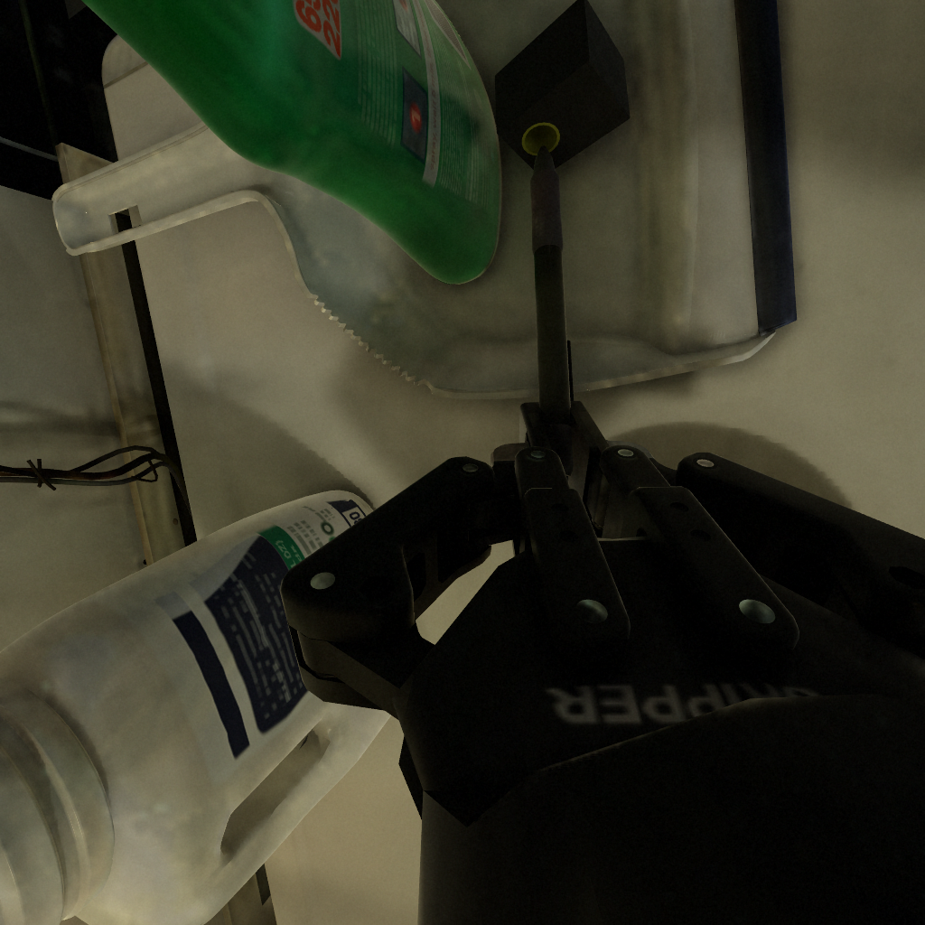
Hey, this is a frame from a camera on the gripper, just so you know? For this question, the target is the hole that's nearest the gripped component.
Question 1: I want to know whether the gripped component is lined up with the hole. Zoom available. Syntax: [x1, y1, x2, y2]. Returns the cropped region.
[490, 90, 650, 250]
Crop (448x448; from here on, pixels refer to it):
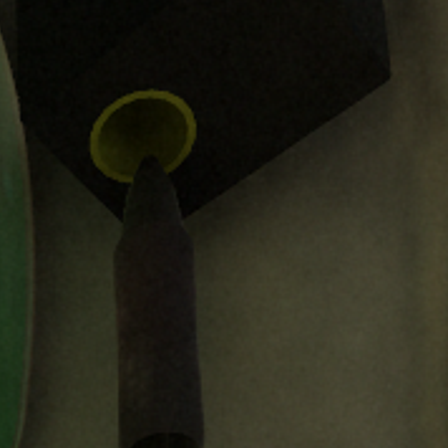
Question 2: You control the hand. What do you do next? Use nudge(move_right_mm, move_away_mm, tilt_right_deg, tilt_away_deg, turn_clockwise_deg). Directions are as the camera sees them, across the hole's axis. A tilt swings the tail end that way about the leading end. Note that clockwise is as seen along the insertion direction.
nudge(-0.7, -2.4, 1, 2, 0)
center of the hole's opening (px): [142, 138]
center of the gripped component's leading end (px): [149, 163]
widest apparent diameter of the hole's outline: 93 px
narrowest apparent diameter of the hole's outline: 75 px
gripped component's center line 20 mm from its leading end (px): [154, 281]
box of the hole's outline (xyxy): [97, 98, 187, 176]
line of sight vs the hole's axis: 44°
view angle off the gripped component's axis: 42°
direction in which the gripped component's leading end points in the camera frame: [0.01, -0.97, 0.26]
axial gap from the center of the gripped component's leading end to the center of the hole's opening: 1.8 mm
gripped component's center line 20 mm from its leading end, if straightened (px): [156, 285]
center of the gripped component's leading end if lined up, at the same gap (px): [143, 149]
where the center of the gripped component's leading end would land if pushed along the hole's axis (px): [148, 152]
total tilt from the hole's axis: 2°
